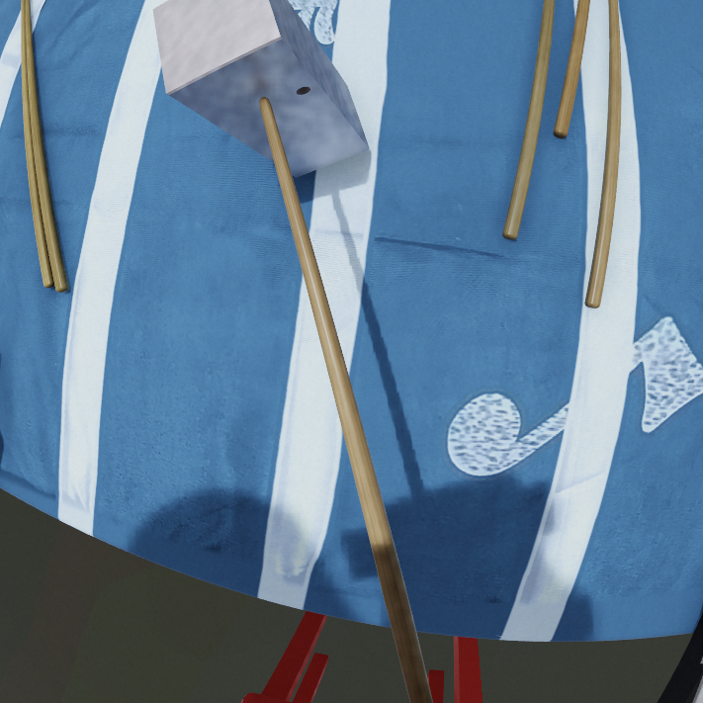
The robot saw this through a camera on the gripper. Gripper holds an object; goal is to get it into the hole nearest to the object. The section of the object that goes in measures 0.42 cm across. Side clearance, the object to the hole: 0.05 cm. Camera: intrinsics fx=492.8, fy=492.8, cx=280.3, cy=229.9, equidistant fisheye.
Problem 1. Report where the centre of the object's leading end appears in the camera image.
(263, 98)
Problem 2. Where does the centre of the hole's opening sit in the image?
(303, 90)
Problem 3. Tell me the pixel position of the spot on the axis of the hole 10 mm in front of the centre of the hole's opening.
(311, 115)
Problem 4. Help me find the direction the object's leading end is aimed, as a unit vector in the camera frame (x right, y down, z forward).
[-0.24, -0.93, 0.27]
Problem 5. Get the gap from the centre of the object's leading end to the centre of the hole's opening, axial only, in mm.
1.8
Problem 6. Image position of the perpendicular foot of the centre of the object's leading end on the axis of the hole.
(304, 94)
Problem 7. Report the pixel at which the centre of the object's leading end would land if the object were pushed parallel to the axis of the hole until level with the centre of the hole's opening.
(262, 94)
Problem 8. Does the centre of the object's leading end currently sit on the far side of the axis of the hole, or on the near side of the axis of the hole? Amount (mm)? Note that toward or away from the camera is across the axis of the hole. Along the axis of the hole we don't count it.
5.6 mm to the near side
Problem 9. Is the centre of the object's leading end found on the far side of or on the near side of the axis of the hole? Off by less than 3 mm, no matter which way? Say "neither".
Near side
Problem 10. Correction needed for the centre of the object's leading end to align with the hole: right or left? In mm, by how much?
13.8 mm right
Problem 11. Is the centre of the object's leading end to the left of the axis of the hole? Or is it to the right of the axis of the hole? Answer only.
Left
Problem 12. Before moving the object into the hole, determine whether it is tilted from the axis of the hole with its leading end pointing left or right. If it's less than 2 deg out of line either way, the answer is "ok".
ok
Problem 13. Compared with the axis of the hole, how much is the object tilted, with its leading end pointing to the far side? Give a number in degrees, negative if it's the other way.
1
